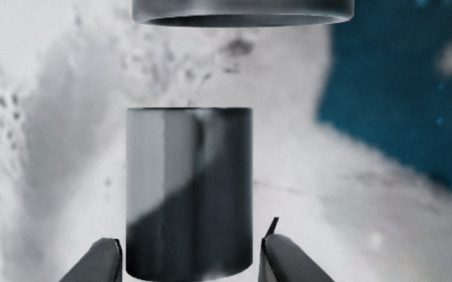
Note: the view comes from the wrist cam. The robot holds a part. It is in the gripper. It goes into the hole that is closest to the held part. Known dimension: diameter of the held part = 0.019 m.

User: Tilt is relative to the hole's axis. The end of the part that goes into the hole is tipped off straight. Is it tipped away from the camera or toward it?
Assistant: away
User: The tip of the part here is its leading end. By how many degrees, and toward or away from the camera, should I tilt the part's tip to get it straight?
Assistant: 6 degrees, toward the camera.
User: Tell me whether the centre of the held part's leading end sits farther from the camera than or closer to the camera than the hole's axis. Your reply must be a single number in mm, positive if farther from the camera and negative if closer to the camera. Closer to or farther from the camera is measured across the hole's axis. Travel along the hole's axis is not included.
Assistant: 12
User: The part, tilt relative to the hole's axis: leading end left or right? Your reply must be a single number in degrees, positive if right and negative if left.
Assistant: 0
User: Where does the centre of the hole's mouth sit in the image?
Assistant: (240, 21)
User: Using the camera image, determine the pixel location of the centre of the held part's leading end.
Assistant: (189, 105)
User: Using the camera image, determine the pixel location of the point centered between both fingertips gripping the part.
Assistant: (190, 267)
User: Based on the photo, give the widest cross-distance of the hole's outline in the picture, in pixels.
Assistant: 193
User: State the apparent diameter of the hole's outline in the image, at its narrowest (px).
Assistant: 12
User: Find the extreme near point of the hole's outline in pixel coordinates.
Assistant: (246, 14)
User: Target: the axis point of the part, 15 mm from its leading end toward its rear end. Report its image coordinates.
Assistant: (189, 205)
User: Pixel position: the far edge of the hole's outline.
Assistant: (237, 26)
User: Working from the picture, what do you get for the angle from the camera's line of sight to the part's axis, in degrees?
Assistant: 88
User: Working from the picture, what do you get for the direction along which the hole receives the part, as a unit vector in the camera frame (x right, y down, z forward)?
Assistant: [0.00, -0.99, -0.11]
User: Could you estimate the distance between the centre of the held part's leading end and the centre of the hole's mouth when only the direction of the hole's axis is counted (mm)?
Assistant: 12
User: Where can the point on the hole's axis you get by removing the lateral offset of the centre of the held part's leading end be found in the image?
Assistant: (240, 112)
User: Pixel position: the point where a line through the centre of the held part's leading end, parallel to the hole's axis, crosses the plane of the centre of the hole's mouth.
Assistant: (189, 26)
